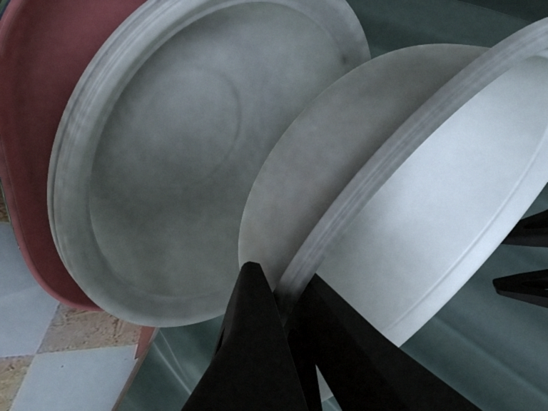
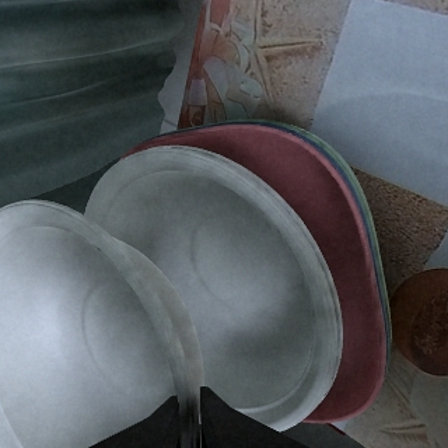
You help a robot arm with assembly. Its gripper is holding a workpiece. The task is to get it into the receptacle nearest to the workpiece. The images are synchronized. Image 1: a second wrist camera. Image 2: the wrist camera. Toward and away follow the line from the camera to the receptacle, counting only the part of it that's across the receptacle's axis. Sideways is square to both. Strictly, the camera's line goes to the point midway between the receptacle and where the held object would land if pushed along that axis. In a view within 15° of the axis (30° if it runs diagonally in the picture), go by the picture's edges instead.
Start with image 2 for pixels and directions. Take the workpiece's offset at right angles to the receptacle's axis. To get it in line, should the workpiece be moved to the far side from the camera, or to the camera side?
To the camera side, 18.6 mm.

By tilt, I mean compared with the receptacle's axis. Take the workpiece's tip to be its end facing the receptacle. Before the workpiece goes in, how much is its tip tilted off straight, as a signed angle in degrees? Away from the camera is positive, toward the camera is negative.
+5°

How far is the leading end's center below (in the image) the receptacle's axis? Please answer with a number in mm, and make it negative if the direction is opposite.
+0.5

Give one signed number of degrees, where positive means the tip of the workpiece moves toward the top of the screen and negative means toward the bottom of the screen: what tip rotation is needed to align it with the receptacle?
6

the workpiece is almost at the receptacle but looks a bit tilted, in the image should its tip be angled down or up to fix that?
its tip should be angled up.

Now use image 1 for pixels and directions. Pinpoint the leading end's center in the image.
(337, 171)

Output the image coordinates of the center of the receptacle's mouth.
(252, 175)

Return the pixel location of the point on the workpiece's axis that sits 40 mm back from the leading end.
(429, 245)

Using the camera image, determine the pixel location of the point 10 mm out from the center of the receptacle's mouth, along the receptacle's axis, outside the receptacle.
(270, 187)

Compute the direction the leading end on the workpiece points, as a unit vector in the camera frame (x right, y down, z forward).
[-0.61, -0.59, 0.52]

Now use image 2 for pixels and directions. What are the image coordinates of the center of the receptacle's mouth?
(184, 298)

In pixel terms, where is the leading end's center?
(127, 338)

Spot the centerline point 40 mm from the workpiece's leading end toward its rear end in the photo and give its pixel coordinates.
(58, 372)

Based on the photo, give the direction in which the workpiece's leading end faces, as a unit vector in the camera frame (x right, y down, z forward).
[0.69, -0.15, 0.71]

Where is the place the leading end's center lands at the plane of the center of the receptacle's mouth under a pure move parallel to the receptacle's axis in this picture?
(163, 314)

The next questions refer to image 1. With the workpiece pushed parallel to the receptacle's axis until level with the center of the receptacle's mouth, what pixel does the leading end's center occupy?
(287, 142)
